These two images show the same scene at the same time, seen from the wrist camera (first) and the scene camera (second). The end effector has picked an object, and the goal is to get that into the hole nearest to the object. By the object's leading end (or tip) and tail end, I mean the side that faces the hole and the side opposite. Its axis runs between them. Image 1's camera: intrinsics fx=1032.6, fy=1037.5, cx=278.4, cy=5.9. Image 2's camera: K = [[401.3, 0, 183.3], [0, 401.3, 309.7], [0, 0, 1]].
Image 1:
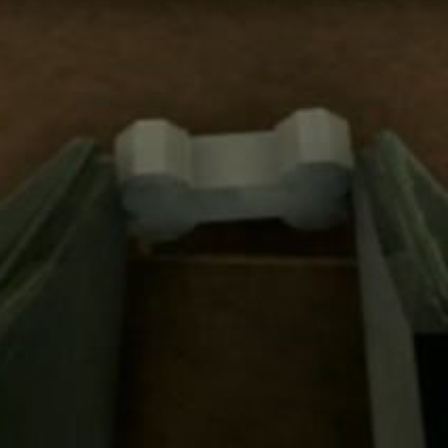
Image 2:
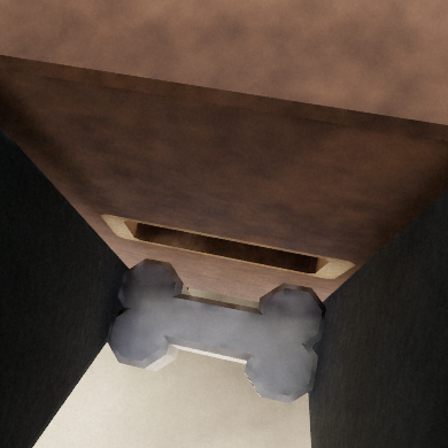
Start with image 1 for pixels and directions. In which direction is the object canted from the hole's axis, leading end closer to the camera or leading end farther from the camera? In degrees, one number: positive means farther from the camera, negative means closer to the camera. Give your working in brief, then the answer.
If it were straight, the object would be seen about 34° from end-on
It's seen about 30° from end-on
Its tail end leans 34 - 30 = 4° closer to the camera, so its leading end points farther from the camera
Answer: 4
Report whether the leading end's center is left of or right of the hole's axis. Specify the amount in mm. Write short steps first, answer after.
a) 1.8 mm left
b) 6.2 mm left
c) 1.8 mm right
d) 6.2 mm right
Leading end at (238, 208), hole at (251, 223)
Gap along the axis ≈ 5.2 mm
Pushed straight in, it lands at (239, 227)
Its miss has a component of 11.8 px left
Scale that way ≈ 6.69 px/mm
Offset = 11.8 / 6.69 = 1.8 mm
Answer: a
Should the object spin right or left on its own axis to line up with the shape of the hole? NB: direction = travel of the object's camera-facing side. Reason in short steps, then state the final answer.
Across its leading end, its midline runs from (137, 215) to (337, 200)
Matched to the hole, that would run from (138, 205) to (338, 210)
So it's rolled about 6° right
Answer: Left
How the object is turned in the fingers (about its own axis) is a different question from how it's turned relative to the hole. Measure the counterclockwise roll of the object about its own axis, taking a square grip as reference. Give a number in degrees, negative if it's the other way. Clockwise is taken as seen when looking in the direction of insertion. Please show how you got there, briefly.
Across its leading end, its midline runs from (137, 215) to (337, 200)
Square in the fingers, that would run from (138, 211) to (337, 204)
So it's rolled about 2° counterclockwise
Answer: 2
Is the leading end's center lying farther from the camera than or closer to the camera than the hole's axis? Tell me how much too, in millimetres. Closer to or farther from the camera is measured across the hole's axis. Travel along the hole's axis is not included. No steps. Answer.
Closer, 0.5 mm
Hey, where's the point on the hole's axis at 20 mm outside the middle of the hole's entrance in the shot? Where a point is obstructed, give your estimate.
(245, 141)
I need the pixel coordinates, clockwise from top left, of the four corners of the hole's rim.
(146, 191), (360, 195), (361, 258), (137, 253)
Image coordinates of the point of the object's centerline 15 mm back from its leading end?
(232, 151)
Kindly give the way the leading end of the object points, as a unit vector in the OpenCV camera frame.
[0.02, 0.66, 0.75]
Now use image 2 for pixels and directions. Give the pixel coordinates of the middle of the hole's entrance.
(223, 248)
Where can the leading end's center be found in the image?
(226, 279)
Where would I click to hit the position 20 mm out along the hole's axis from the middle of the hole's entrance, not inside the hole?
(197, 365)
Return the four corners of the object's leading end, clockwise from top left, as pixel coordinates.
(135, 254), (323, 288), (313, 302), (150, 272)
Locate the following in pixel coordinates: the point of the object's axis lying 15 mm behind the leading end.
(206, 369)
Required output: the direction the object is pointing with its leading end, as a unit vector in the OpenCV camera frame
[0.23, -0.96, 0.16]
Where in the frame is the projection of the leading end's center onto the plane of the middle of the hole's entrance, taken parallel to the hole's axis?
(233, 249)
